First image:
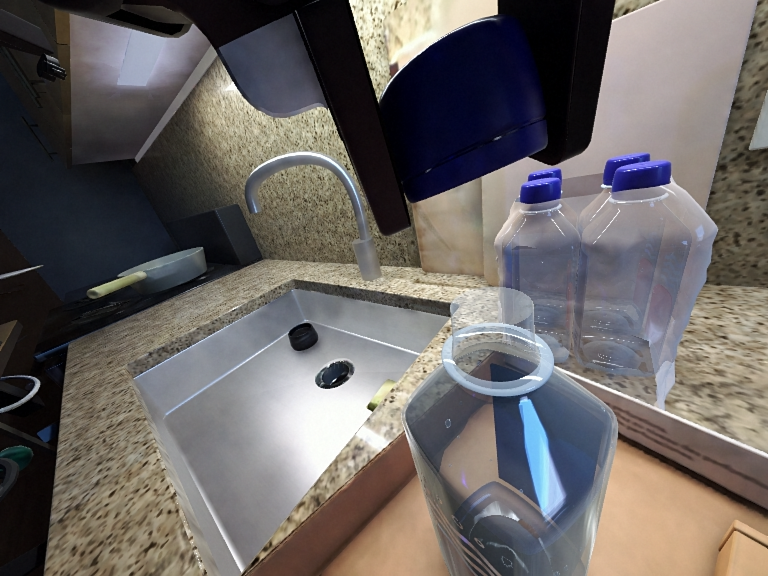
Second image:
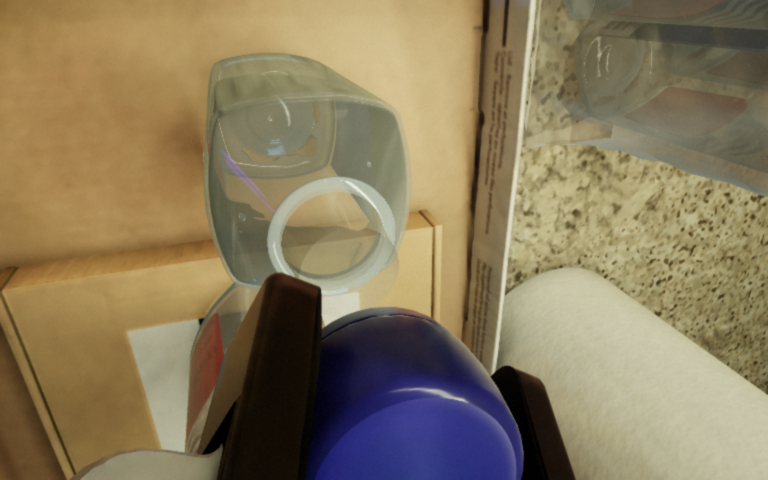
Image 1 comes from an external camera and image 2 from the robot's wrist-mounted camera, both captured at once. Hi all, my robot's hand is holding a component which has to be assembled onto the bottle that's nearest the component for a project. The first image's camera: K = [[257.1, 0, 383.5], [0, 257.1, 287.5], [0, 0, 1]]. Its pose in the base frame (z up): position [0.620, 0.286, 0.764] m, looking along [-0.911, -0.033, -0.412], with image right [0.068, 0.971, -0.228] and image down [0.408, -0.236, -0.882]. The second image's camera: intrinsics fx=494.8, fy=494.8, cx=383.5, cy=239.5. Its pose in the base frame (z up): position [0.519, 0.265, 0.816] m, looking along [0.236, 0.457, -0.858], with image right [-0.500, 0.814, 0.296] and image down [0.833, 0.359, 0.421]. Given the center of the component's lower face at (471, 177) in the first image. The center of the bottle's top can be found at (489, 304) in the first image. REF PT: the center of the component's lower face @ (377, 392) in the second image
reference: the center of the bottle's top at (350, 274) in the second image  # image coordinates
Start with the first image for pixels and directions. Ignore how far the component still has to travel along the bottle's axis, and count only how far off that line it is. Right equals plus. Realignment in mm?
2.0 mm
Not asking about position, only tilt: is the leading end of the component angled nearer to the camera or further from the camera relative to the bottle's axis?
Nearer
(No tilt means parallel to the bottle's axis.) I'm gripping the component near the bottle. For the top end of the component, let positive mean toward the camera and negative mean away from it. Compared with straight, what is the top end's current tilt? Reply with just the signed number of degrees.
-4
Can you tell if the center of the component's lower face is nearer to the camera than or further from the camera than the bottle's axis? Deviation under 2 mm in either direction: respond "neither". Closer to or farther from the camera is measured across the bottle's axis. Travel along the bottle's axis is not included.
Nearer
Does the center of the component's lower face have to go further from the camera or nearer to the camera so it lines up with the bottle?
Further
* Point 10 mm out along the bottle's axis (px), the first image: (487, 274)
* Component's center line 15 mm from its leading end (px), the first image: (451, 106)
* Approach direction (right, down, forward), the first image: [0.23, 0.88, 0.41]
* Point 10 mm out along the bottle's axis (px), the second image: (362, 297)
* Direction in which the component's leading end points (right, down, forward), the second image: [-0.23, -0.25, 0.94]
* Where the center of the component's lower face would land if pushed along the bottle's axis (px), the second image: (330, 280)
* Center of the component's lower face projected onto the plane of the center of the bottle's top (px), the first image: (482, 312)
